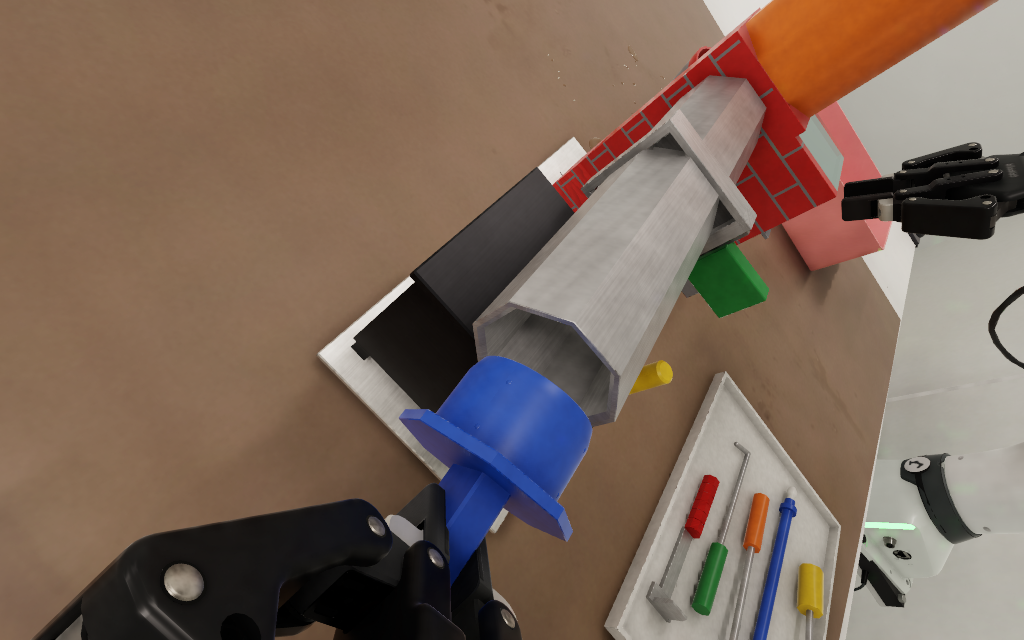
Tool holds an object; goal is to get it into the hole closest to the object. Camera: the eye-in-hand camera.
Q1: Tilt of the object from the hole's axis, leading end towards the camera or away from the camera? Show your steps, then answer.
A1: If it were straight, the object would be seen about 56° from end-on
It's seen about 72° from end-on
Its rear end leans 72 - 56 = 16° away from the camera, so its leading end points towards the camera
Final answer: towards
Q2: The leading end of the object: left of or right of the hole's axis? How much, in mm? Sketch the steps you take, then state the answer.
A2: Leading end at x=535, y=397, hole at x=541, y=372
Gap along the axis ≈ 11.1 mm
Pushed straight in, it lands at x=549, y=376
Its miss has a component of 9.0 px right
Scale that way ≈ 2.76 px/mm
Offset = 9.0 / 2.76 = 3.3 mm
Final answer: right, 3.3 mm
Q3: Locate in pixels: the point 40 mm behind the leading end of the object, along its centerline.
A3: x=467, y=497
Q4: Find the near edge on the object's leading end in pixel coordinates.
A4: x=549, y=379
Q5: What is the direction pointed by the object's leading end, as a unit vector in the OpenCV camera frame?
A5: [0.56, -0.73, 0.40]
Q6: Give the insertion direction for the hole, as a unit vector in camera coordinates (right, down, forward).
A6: [0.50, -0.59, 0.64]
